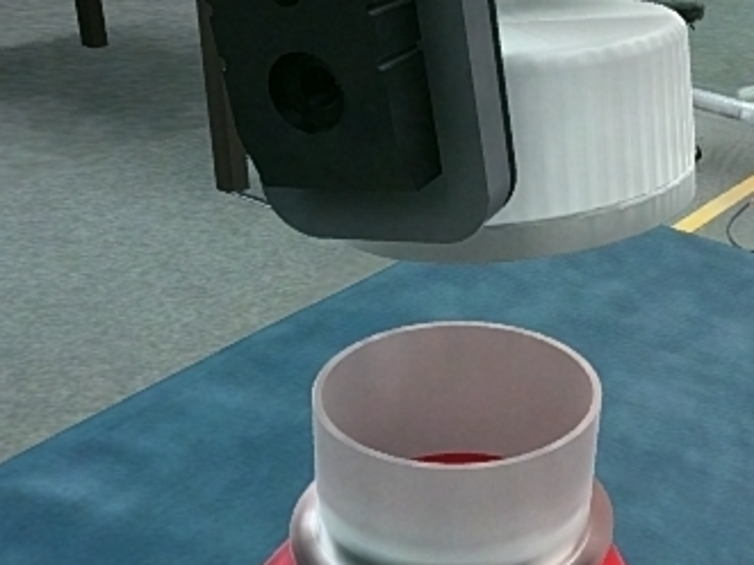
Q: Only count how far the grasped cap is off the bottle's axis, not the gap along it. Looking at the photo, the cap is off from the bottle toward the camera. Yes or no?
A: No

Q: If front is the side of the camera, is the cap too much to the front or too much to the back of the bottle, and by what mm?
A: Too much to the back, 2.5 mm.

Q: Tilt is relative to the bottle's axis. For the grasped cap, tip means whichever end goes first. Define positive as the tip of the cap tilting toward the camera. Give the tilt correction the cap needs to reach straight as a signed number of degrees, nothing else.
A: -5

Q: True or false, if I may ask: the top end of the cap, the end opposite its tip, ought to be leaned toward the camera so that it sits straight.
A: True

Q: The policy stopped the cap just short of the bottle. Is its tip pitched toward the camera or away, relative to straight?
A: Its tip is pitched toward the camera.

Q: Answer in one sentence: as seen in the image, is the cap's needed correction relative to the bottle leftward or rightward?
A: Its needed correction is leftward.

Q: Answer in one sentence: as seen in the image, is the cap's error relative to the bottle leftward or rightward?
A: Its error is rightward.

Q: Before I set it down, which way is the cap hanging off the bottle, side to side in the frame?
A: Right

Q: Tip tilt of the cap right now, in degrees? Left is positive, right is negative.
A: -9°

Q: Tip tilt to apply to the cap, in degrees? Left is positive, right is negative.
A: +9°

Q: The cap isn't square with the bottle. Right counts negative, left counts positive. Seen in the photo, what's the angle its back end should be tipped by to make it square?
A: -9°
